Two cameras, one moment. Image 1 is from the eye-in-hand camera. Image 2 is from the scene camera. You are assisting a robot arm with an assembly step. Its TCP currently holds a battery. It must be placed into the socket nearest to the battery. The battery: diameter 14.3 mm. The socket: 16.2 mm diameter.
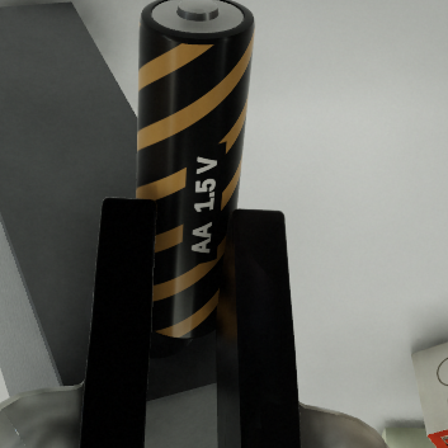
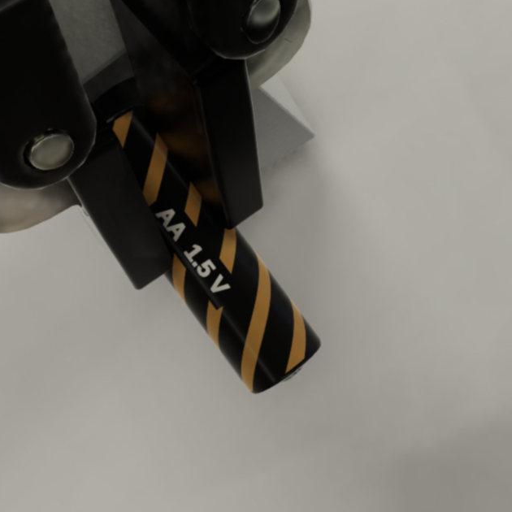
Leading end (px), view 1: (180, 308)
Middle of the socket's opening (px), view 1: (147, 314)
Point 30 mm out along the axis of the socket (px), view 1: (185, 179)
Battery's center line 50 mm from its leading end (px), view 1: (197, 3)
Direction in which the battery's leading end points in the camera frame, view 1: [-0.01, 0.84, 0.55]
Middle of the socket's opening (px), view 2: (127, 102)
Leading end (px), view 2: (110, 129)
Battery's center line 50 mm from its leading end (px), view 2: (292, 374)
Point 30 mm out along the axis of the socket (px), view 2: (213, 256)
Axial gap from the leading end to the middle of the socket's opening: 3 mm
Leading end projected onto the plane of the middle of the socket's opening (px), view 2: (101, 114)
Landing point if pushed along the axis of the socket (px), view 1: (176, 320)
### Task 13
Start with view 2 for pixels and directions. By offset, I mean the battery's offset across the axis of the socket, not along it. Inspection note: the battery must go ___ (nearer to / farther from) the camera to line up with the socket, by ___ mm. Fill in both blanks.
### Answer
Farther from, 1 mm
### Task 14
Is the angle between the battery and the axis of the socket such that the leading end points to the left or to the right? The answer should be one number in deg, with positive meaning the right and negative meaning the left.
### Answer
-7
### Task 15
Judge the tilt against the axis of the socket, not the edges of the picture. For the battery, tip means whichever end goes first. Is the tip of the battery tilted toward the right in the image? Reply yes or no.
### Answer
no
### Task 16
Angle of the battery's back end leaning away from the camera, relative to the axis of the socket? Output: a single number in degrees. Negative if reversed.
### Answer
+11
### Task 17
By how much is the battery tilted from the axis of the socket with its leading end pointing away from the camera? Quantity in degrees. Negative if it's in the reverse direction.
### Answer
-11
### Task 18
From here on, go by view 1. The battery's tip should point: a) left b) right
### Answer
a
